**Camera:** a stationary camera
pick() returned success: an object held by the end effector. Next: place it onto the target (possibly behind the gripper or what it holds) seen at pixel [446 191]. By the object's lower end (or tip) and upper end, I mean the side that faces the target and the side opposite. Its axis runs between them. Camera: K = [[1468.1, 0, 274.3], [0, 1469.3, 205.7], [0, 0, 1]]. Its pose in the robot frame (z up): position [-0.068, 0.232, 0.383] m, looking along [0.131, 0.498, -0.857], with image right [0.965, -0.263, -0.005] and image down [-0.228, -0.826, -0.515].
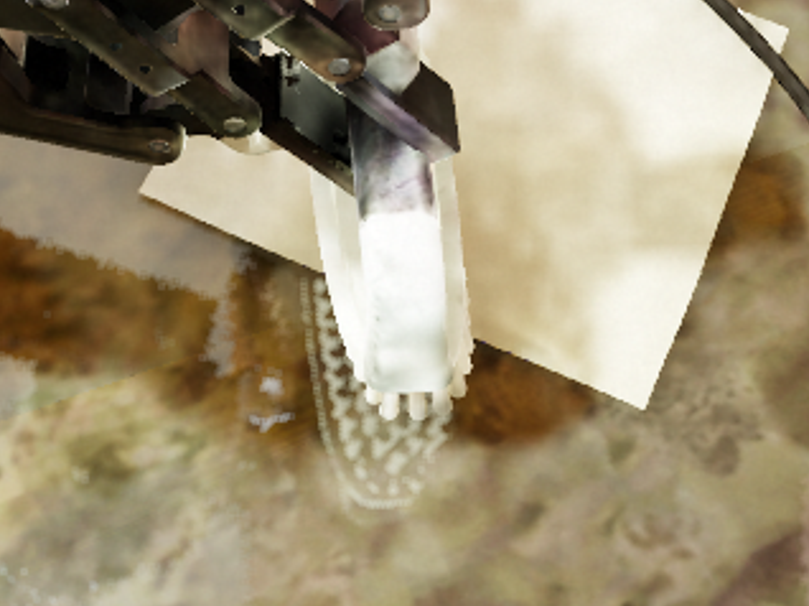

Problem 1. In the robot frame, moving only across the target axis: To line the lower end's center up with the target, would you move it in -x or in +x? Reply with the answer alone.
+x
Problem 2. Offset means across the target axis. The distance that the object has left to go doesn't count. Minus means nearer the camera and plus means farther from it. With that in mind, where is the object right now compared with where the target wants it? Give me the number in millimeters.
-31 mm
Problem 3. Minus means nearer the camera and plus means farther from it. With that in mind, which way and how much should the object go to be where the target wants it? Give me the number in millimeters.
+31 mm
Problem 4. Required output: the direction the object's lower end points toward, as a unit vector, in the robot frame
[0.02, -0.02, -1.00]
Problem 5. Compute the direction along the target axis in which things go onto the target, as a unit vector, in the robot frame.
[0.00, 0.00, -1.00]
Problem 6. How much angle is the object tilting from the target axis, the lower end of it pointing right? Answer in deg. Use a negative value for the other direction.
+1
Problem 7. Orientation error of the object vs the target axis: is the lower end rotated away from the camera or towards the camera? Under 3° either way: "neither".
neither
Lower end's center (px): (392, 248)
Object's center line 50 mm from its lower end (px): (400, 146)
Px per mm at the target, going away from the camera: 2.9
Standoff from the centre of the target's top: 15 mm
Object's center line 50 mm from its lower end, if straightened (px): (405, 148)
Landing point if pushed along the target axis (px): (389, 275)
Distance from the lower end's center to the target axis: 33 mm
